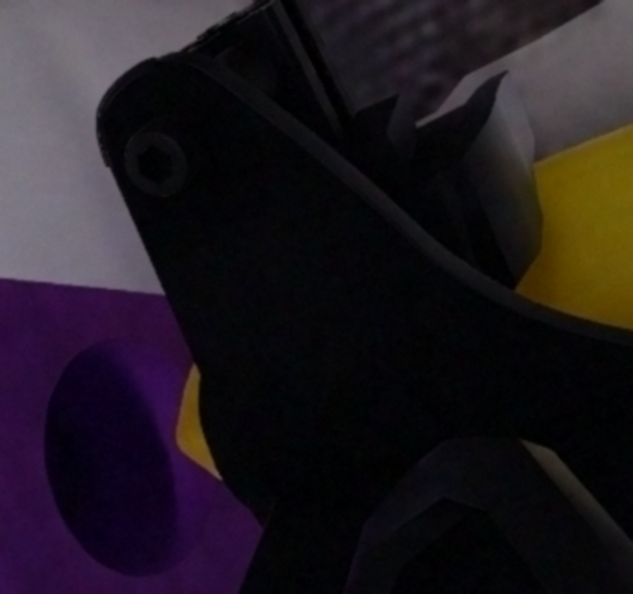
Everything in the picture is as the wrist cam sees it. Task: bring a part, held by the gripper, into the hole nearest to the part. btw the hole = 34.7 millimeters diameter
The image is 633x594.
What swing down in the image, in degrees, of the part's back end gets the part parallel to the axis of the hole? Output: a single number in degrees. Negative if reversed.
8.9
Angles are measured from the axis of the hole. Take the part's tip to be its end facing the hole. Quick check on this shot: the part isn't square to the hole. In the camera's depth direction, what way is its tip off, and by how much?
Toward the camera, 20.7°
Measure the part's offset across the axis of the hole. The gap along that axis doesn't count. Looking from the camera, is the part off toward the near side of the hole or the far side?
Far side
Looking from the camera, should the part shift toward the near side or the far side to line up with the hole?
Near side
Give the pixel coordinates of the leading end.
(178, 443)
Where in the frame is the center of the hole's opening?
(137, 453)
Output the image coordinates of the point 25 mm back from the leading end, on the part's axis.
(338, 380)
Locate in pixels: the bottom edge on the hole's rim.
(161, 574)
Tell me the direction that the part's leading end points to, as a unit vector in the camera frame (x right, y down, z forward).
[-0.86, 0.40, 0.32]
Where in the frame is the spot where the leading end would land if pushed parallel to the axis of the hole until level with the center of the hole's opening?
(153, 448)
